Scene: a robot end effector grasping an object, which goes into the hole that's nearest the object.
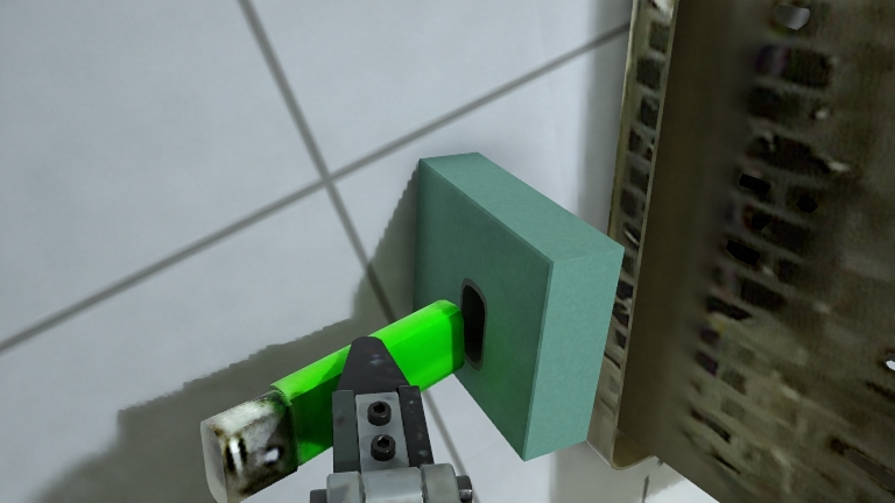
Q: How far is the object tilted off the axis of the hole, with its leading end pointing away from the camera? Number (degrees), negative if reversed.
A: 13

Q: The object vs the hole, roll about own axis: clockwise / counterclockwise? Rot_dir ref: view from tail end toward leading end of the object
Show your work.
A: Across its leading end, its midline runs from (449, 301) to (452, 365)
Matched to the hole, that would run from (452, 303) to (449, 363)
So it's rolled about 6° counterclockwise
Final answer: Counterclockwise

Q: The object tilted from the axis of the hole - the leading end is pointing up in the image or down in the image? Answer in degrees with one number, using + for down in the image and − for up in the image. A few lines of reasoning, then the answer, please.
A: Leading end at (450, 334)
50 mm back along its center line: (317, 403)
If it were straight, that would be at (295, 371)
The difference has a component of 35.0 px down in the image
At about 3.63 px/mm, that's 35.0 / 3.63 = 9.6 mm
Its tail end leans asin(9.6 / 50) = 11° that way, so its leading end points up in the image
Final answer: -11

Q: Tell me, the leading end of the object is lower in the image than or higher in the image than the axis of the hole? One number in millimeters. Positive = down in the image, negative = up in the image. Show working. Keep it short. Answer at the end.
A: Leading end at (450, 334), hole at (471, 324)
Gap along the axis ≈ 5.6 mm
Pushed straight in, it lands at (466, 330)
Its miss has a component of 4.2 px down in the image
Scale that way ≈ 3.17 px/mm
Offset = 4.2 / 3.17 = 1.3 mm
Final answer: 1.3

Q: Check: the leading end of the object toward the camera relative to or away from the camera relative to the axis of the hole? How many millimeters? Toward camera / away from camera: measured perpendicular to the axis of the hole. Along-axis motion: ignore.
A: Away, 5.0 mm

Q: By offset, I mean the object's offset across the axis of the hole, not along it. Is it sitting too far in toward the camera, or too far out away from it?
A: Too far out away from it

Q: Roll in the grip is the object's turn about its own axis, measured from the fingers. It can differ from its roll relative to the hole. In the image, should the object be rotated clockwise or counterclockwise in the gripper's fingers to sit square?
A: clockwise
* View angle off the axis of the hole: 64 degrees
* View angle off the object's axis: 54 degrees
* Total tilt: 17 degrees
